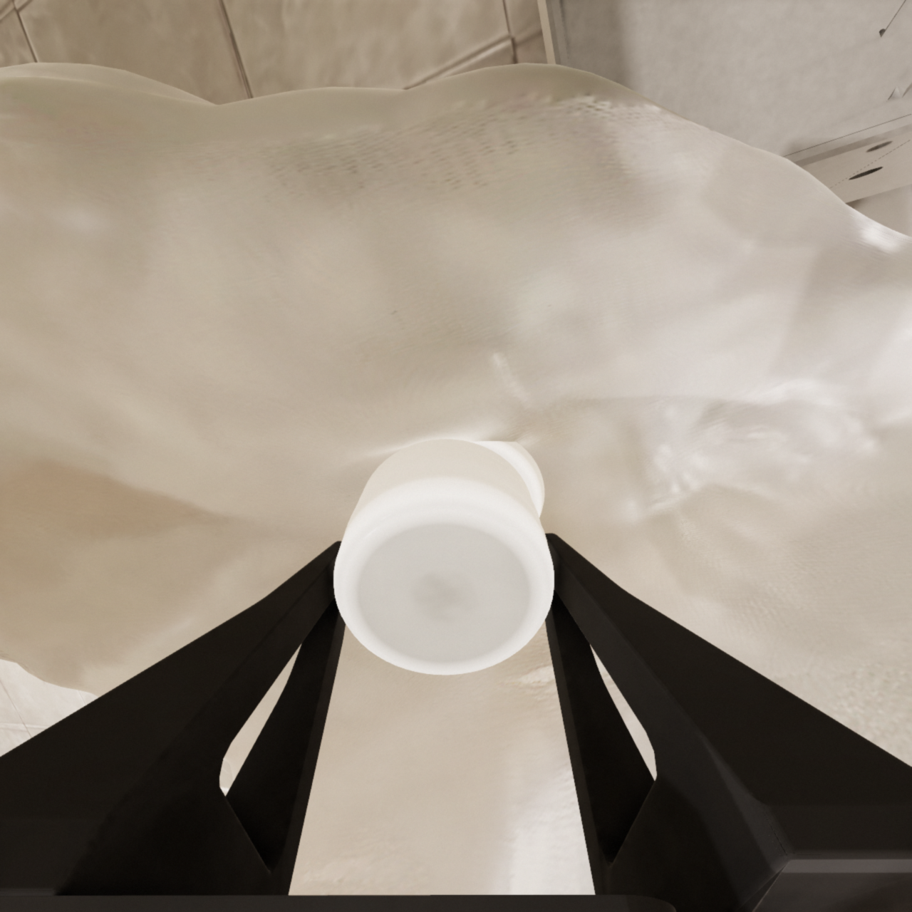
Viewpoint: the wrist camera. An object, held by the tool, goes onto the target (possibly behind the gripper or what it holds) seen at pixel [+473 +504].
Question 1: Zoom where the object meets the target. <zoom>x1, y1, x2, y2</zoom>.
<zoom>280, 270, 670, 660</zoom>
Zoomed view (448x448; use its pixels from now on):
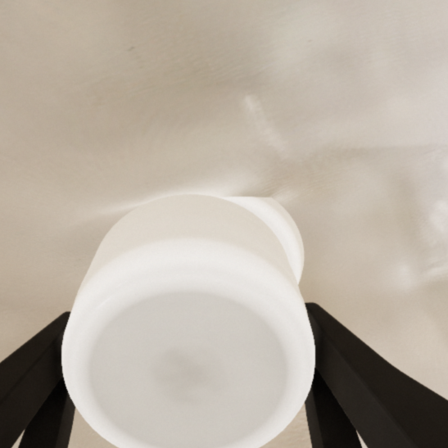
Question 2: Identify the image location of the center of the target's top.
[222, 269]
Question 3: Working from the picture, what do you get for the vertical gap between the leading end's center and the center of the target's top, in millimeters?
39.7 mm
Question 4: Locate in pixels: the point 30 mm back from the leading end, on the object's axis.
[188, 362]
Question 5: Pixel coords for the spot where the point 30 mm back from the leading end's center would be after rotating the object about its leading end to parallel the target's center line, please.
[147, 347]
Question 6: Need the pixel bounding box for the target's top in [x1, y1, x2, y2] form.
[156, 201, 294, 333]
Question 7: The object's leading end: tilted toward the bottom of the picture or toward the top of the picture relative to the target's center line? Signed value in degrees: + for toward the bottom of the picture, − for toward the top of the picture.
-6
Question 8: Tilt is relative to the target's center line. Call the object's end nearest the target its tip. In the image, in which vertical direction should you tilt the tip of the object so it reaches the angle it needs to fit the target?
Down
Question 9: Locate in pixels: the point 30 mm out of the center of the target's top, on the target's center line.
[197, 308]
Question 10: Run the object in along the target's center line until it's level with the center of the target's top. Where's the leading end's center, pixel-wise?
[226, 241]
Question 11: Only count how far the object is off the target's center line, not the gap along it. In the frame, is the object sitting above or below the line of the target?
Above
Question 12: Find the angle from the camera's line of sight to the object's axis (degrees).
31°
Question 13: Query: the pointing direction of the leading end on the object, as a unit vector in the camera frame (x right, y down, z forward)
[0.00, -0.37, 0.93]
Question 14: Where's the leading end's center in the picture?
[191, 288]
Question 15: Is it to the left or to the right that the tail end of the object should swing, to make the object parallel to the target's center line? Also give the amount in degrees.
Left, 16°
